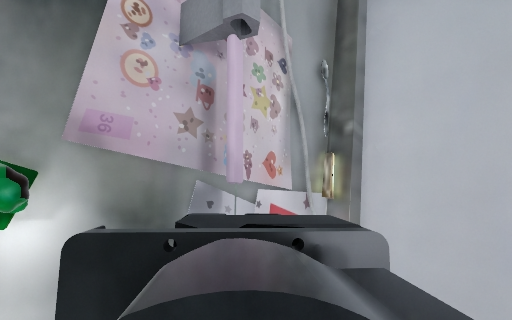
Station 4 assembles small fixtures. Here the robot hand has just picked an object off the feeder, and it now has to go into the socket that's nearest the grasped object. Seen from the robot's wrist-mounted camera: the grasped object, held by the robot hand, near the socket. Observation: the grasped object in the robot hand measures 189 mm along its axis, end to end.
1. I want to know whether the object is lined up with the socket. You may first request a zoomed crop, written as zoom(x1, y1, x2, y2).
zoom(170, 0, 280, 110)
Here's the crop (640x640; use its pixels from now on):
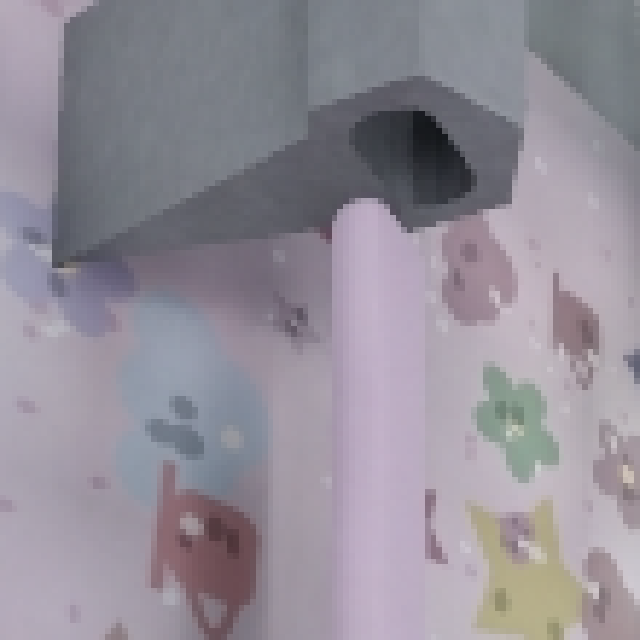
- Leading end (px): [380, 226]
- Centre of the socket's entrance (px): [414, 159]
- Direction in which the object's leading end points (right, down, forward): [0.00, -0.99, 0.14]
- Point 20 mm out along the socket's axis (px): [412, 307]
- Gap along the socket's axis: 0.0077 m
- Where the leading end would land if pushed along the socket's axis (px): [380, 170]
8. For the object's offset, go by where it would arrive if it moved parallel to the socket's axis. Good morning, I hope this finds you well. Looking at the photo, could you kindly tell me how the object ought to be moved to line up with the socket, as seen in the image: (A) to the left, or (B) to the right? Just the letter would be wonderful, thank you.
B
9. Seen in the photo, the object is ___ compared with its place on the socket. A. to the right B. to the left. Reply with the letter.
B
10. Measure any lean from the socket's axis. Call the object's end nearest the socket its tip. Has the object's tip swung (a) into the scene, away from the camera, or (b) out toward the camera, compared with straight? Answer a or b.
a
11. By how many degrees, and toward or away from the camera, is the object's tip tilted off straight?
2 degrees, away from the camera.
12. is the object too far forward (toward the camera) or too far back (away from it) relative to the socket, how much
too far back, 2.5 mm
